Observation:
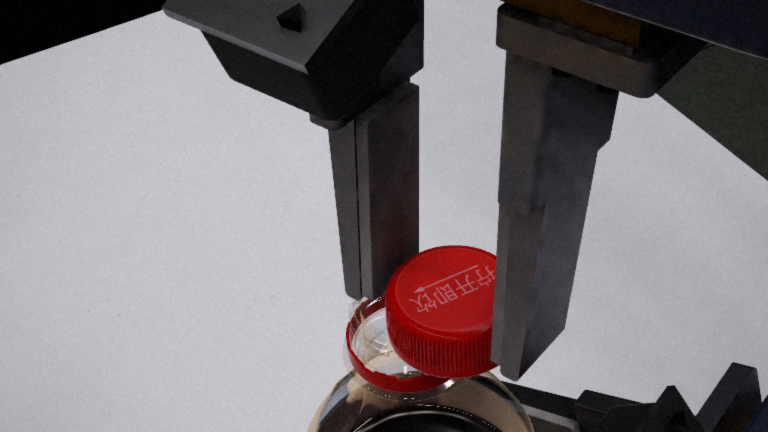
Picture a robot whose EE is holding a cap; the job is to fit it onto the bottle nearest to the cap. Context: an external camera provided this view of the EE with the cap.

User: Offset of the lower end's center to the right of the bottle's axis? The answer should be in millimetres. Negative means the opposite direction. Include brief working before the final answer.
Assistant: Lower end at (454, 327), bottle at (405, 299)
Gap along the axis ≈ 4.8 mm
Pushed straight on, it lands at (455, 342)
Its miss has a component of 46.6 px right
Scale that way ≈ 4.38 px/mm
Offset = 46.6 / 4.38 = 10.6 mm
Final answer: +10.6
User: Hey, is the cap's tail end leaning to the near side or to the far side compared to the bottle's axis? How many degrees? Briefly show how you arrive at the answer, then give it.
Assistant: If it were straight, the cap would be seen about 42° from end-on
It's seen about 42° from end-on
Its tail end leans 42 - 42 = 0°
Final answer: 0°
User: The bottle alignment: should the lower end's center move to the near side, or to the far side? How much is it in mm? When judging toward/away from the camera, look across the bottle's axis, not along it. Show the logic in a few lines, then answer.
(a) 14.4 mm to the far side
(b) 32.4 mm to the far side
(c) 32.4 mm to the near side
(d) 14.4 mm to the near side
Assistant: Lower end at (454, 327), bottle at (405, 299)
Gap along the axis ≈ 4.8 mm
Pushed straight on, it lands at (455, 342)
Its miss has a component of 46.3 px to the near side
Scale that way ≈ 3.22 px/mm
Offset = 46.3 / 3.22 = 14.4 mm
Final answer: a
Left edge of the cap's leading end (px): (387, 331)
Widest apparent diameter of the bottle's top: 108 px
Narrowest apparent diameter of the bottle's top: 77 px
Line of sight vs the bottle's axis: 44°
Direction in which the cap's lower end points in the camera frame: [0.06, 0.74, 0.67]
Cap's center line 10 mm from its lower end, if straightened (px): (453, 296)
